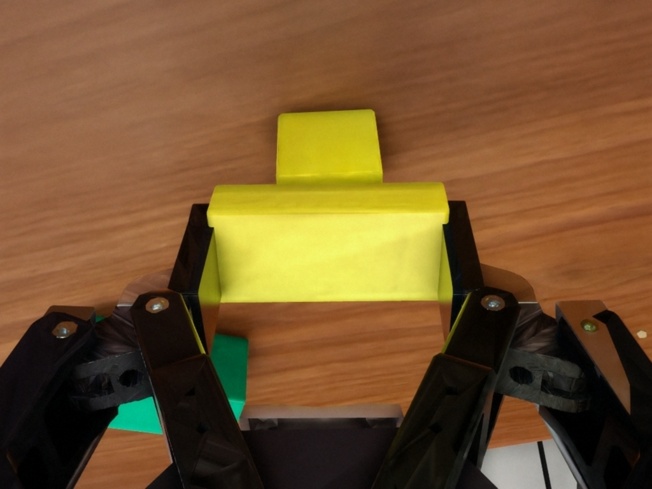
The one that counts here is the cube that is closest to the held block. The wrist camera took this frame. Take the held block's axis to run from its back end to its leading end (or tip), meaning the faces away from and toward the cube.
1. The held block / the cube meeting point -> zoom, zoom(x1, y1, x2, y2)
zoom(140, 110, 470, 440)
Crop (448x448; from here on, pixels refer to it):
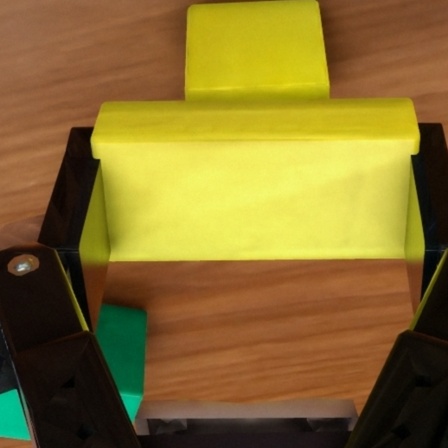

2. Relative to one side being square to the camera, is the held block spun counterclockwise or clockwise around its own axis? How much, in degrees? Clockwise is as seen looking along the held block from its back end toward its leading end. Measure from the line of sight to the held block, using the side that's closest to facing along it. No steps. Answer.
3° counterclockwise

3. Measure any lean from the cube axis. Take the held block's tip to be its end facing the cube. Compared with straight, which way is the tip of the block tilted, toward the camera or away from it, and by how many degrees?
Away from the camera, 11°

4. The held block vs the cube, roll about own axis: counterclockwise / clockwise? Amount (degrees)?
1° clockwise

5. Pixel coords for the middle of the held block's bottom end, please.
(257, 160)

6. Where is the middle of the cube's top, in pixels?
(257, 141)

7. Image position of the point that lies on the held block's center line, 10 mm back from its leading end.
(257, 187)

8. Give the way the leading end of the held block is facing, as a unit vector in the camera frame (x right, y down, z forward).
[0.02, -0.54, 0.84]

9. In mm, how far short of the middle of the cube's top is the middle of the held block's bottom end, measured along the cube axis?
6 mm

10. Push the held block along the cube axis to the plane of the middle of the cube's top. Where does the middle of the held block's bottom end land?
(256, 141)

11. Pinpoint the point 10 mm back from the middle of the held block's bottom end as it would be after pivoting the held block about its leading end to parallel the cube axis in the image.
(259, 195)
